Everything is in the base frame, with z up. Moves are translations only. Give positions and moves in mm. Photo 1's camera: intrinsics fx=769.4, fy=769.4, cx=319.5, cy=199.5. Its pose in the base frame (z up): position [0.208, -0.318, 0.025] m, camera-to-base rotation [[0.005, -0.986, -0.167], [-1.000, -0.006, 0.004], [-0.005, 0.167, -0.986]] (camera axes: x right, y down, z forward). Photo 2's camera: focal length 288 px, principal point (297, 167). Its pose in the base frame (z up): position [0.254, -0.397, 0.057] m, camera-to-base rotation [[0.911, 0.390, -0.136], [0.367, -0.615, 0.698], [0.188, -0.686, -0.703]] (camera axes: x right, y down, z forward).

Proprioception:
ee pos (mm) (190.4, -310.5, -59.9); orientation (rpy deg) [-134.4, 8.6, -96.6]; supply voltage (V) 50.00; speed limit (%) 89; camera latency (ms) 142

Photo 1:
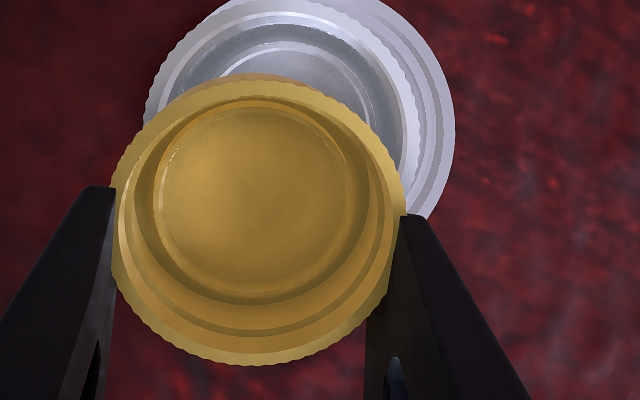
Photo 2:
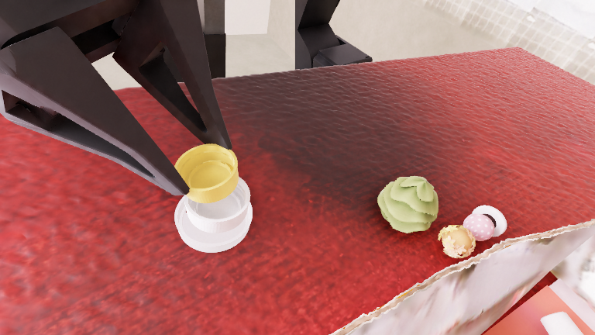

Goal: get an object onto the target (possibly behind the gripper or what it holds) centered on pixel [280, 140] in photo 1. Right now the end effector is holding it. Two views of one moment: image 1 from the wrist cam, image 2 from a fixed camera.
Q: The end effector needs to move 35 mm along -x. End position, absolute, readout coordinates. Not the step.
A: (155.4, -310.5, -59.9)
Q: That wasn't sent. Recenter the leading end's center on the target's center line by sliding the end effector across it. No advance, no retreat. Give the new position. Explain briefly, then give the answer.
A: Now at (190.4, -310.5, -59.9)
Move by (6.2, -3.1, 0.0)
x: 190.4 + 6.2 = 196.6
y: -310.5 - 3.1 = -313.6
z: -59.9 + 0.0 = -59.9
Answer: (196.6, -313.6, -59.9)
